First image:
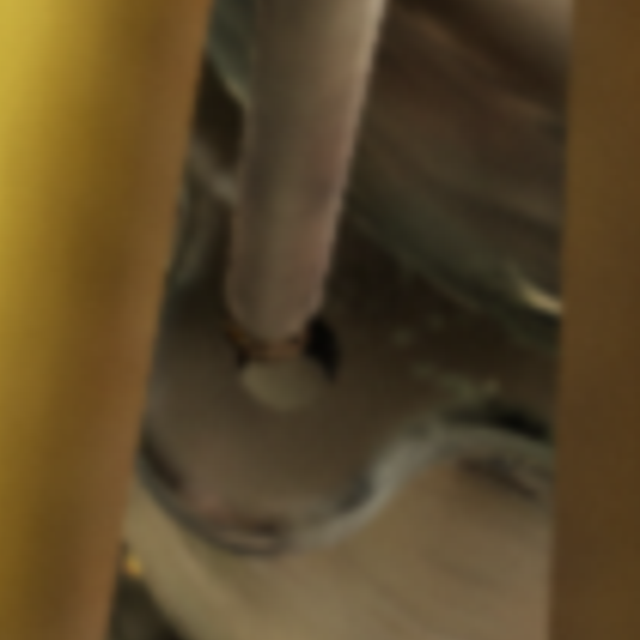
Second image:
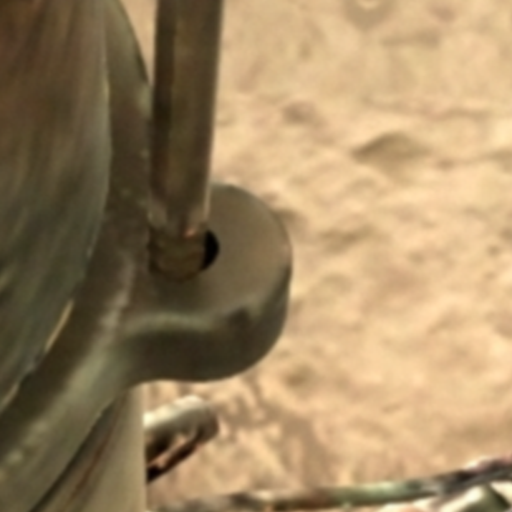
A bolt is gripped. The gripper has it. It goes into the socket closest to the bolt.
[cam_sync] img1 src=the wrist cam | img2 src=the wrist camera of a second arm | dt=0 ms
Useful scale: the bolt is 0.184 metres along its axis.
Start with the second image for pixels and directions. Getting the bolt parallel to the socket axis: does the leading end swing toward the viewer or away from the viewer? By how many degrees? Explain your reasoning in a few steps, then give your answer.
If it were straight, the bolt would be seen about 36° from end-on
It's seen about 37° from end-on
Its upper end leans 37 - 36 = 1° away from the viewer, so its leading end points toward the viewer
Answer: away, 1°
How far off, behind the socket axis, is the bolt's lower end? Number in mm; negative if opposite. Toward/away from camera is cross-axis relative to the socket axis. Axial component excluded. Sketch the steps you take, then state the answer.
The second image: leading end at (174,264), socket at (187,248)
The first image: leading end at (268,320), socket at (288,357)
Let g be the gap along the axis, d the offset away from the second image's camera, and s the offset to the right in the second image
s ≈ -1.2 mm
In the second image it looks -1.4 mm out along the axis: 0.59 g + 0.81 d + 0.01 s = -1.4
In the first image it looks -1.5 mm across the axis (right is positive): 0.93 d - 0.37 s = -1.5
Solving: g = 0.5 mm, d = -2.1 mm
Answer: -2.1
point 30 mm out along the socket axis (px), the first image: (307,215)
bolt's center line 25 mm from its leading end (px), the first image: (284,221)
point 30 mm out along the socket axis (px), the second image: (191,19)
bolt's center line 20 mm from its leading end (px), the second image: (183,116)
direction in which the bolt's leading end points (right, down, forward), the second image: [-0.01, 0.47, 0.88]
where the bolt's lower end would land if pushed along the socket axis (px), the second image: (174,266)
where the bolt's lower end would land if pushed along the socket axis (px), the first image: (268,322)
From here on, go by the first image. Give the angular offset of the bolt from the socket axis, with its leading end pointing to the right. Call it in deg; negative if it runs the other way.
-1
